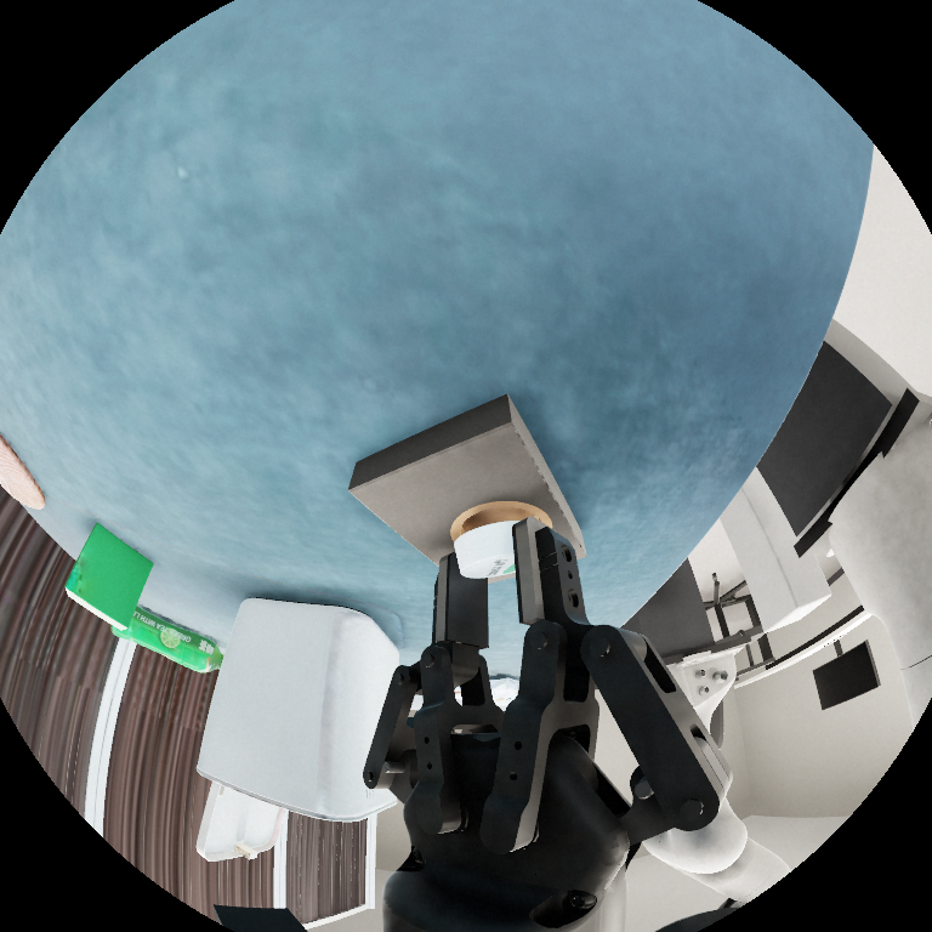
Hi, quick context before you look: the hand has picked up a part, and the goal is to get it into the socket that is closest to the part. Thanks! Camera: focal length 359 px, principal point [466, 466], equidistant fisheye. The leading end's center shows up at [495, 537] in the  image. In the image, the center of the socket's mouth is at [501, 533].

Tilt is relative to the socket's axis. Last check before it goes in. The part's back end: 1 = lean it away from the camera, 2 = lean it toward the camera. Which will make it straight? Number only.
2

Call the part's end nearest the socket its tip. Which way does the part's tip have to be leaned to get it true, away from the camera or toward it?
Away

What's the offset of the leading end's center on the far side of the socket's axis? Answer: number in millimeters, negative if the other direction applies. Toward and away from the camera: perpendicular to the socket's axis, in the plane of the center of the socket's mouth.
-7.6

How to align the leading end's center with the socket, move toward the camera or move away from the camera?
away

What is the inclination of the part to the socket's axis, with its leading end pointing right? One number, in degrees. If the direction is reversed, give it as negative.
-8.5

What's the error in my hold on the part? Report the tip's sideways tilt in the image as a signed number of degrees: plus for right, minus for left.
-8.5°
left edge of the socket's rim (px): [459, 535]
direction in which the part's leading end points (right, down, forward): [-0.17, -0.85, 0.50]
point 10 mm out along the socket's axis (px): [503, 553]
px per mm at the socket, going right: 2.4
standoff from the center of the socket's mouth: 7.0 mm
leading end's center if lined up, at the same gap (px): [502, 547]
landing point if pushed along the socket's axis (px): [494, 523]
